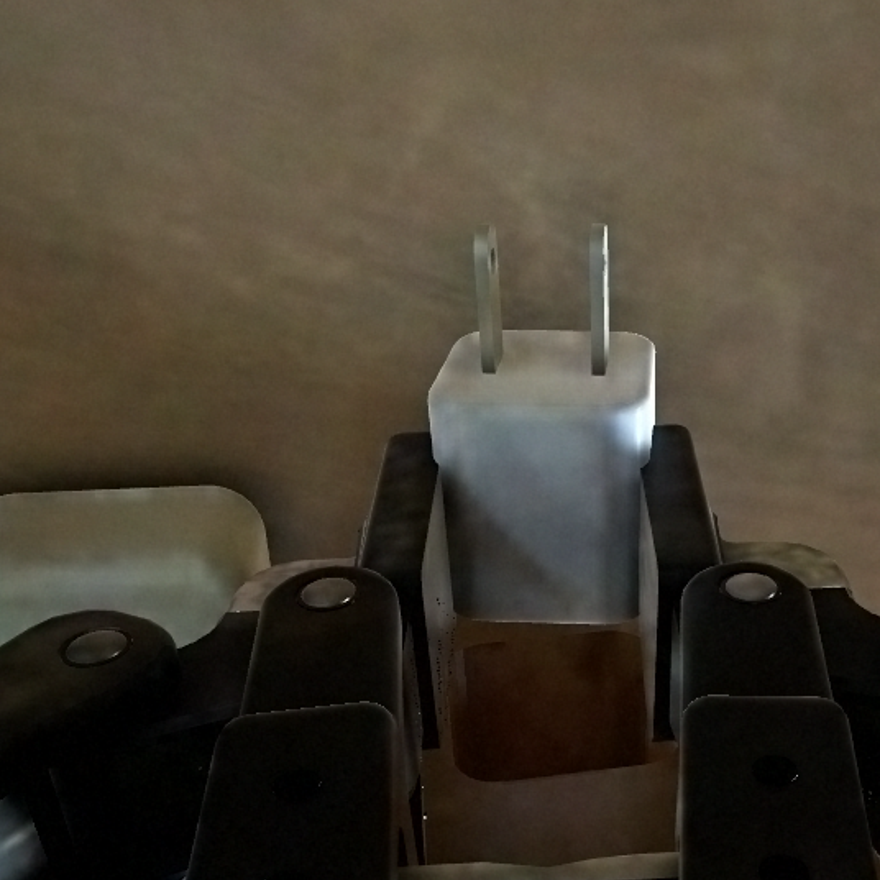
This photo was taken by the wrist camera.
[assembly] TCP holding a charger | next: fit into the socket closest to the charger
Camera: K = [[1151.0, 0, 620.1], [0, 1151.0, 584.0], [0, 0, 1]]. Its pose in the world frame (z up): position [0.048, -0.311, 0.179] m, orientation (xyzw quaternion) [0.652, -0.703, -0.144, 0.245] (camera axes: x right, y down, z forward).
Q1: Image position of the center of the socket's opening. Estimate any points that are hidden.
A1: (557, 699)
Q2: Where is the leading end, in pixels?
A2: (555, 572)
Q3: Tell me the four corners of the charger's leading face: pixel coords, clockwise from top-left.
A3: (476, 523), (654, 528), (647, 630), (440, 624)
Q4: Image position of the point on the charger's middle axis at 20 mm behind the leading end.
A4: (549, 429)
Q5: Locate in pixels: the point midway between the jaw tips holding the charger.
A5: (545, 502)
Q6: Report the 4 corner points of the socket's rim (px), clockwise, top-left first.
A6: (441, 647), (642, 627), (690, 759), (454, 787)
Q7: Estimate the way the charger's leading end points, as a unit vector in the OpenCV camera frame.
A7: [0.01, 0.86, 0.52]
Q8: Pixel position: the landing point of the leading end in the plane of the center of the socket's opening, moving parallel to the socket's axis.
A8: (558, 688)
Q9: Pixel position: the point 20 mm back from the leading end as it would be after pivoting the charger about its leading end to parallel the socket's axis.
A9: (550, 430)
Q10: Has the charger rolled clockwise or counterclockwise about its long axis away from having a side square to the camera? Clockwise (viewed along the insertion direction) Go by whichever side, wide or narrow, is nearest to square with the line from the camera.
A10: clockwise
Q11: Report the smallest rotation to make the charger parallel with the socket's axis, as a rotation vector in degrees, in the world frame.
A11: [0, -1, 0]
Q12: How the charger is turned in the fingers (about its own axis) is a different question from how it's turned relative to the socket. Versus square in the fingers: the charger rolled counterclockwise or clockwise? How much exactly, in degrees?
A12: 6.9 degrees clockwise
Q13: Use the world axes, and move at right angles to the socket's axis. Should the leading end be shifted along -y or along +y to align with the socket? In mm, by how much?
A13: 0.4 mm +y
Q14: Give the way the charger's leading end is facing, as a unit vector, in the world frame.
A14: [-1.00, 0.03, 0.01]
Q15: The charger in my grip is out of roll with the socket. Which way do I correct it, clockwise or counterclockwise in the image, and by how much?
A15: Counterclockwise, by 13.9°.
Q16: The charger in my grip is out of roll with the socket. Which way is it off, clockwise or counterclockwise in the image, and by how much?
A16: Clockwise, by 13.9°.
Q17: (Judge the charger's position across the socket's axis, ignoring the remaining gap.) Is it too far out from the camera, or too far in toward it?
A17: Too far out from the camera, 2.6 mm.
